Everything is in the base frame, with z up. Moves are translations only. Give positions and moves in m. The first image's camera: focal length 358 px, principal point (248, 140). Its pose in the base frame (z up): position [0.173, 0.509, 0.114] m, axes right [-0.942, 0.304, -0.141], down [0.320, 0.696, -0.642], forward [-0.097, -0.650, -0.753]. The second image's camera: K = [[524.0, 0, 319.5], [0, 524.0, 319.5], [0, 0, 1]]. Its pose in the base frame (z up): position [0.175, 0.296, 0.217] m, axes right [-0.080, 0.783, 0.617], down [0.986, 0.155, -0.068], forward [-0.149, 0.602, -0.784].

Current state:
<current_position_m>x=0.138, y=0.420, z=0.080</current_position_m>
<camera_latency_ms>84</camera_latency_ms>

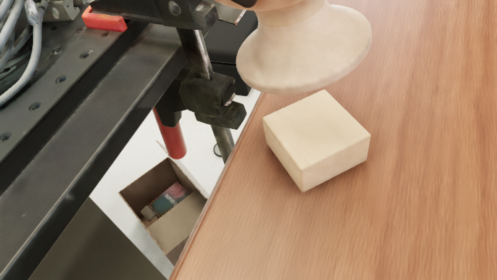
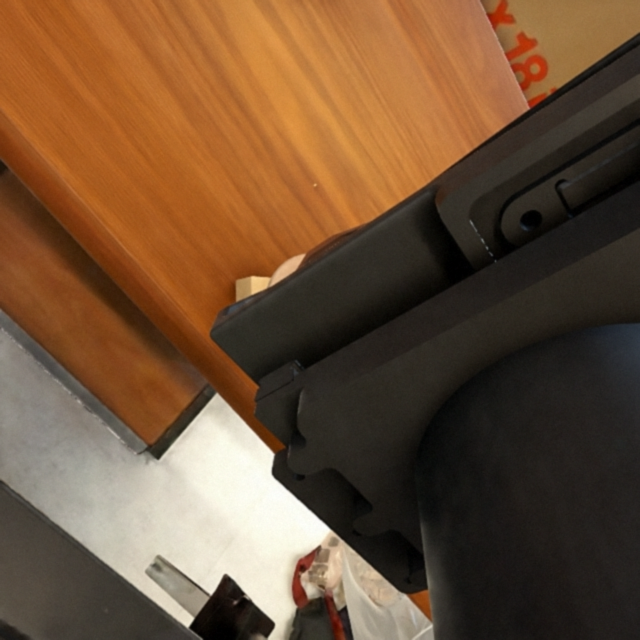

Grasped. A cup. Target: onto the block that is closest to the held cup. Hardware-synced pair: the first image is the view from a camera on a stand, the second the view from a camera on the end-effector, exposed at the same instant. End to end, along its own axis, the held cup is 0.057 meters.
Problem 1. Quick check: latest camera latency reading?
84 ms
